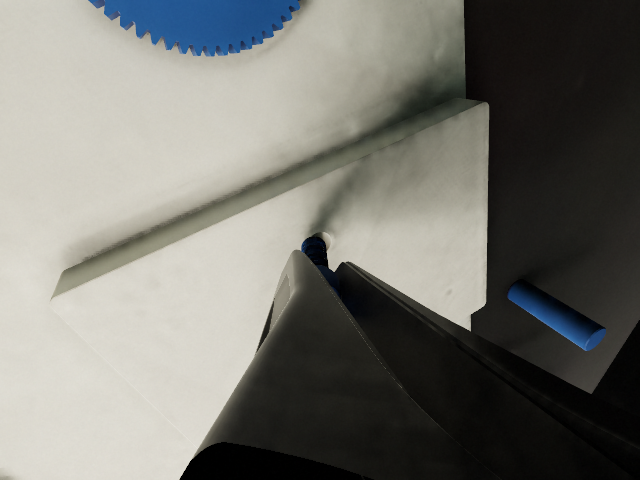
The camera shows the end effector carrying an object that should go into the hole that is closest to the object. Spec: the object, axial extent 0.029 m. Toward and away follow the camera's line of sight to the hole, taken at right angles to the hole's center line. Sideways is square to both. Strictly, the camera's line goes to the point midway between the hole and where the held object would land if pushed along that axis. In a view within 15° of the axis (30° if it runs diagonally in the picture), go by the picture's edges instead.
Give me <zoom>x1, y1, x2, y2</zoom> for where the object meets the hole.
<zoom>250, 200, 350, 300</zoom>
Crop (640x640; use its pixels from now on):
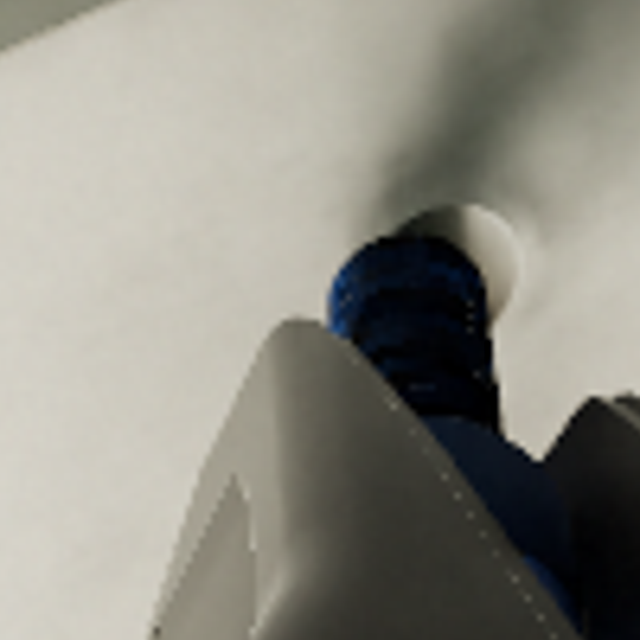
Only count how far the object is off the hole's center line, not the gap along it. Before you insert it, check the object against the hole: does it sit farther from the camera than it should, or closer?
Closer
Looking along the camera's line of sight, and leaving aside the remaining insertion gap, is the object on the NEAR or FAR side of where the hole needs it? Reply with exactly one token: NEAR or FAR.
NEAR
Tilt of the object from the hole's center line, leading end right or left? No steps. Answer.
right
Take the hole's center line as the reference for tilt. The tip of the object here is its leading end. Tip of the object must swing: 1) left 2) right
1
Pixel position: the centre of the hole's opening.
(443, 283)
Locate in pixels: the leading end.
(406, 297)
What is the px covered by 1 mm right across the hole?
18.7
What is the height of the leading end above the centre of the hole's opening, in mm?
3.7 mm
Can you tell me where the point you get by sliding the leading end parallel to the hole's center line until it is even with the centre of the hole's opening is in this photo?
(379, 265)
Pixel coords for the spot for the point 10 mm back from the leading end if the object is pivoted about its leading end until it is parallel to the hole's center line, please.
(488, 392)
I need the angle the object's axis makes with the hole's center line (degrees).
21 degrees
